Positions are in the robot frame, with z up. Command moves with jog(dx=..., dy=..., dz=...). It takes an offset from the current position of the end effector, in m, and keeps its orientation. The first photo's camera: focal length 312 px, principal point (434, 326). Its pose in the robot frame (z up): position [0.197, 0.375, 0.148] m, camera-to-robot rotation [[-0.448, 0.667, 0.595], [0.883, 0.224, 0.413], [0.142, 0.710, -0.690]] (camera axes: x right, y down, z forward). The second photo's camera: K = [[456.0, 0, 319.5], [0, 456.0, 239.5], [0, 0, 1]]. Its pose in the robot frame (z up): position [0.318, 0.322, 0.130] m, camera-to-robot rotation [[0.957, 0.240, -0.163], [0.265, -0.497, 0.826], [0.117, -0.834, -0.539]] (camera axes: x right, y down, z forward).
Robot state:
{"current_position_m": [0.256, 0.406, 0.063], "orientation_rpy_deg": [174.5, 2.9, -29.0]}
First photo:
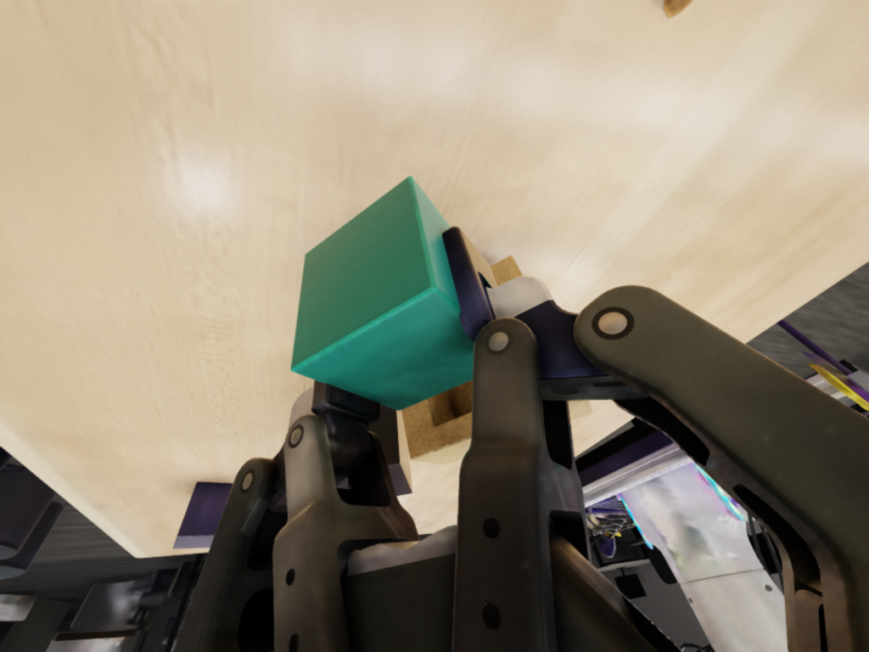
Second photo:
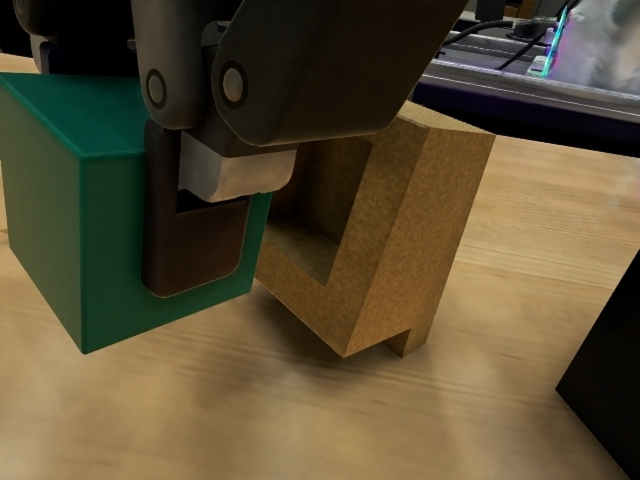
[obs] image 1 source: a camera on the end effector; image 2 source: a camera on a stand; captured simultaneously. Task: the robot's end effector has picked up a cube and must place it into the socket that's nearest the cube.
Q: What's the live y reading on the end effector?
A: 0.406
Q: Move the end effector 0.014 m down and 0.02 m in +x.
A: jog(dx=0.020, dy=0.000, dz=-0.014)
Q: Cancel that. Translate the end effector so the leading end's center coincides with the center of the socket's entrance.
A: jog(dx=0.017, dy=0.023, dz=-0.007)
